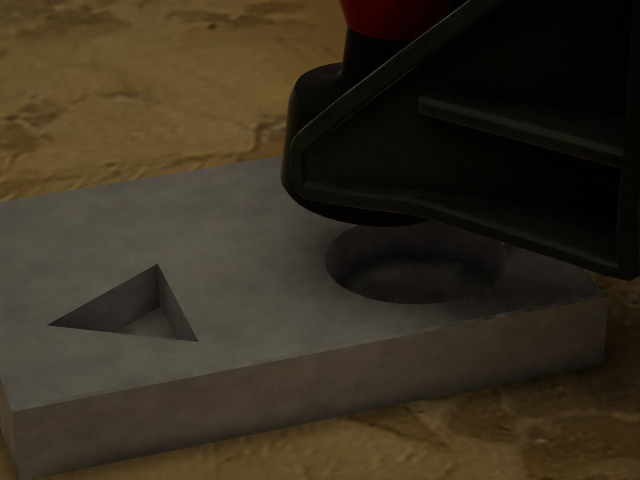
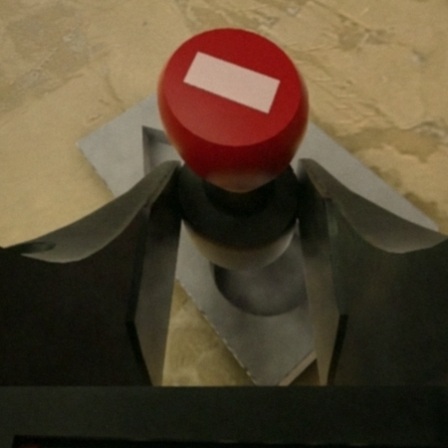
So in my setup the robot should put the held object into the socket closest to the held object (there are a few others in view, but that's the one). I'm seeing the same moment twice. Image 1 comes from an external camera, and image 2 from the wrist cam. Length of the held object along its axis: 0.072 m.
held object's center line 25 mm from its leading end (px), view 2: [235, 182]
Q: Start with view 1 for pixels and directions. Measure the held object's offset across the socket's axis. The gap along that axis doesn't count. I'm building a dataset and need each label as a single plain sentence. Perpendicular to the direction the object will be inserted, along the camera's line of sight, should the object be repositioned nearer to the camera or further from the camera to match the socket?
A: It should be repositioned further from the camera.
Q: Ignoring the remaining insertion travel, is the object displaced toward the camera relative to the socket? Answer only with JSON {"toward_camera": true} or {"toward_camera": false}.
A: {"toward_camera": true}
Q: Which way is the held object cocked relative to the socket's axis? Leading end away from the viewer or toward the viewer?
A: toward
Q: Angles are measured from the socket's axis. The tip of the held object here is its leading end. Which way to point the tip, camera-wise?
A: Away from the camera.
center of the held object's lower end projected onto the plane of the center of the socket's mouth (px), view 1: [370, 265]
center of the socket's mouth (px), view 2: [262, 259]
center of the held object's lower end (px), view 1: [371, 188]
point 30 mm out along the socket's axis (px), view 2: [255, 223]
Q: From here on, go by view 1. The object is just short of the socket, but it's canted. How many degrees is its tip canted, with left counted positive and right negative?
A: +6°
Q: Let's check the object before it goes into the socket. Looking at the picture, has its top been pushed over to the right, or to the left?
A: Right
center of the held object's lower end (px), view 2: [238, 214]
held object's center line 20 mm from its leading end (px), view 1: [381, 104]
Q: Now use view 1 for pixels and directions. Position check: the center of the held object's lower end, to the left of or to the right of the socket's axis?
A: left
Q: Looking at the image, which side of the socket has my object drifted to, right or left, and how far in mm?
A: Left, 10.1 mm
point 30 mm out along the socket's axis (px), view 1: [419, 138]
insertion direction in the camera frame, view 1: [0.00, 0.86, 0.51]
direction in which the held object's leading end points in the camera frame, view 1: [-0.10, 0.87, 0.47]
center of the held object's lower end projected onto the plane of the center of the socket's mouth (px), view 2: [244, 237]
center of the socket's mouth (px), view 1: [416, 258]
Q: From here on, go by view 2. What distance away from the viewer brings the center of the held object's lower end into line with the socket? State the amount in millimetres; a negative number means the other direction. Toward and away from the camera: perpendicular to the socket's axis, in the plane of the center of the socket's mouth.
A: -9.7
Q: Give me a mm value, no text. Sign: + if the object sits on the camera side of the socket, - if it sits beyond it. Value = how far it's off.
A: -9.7
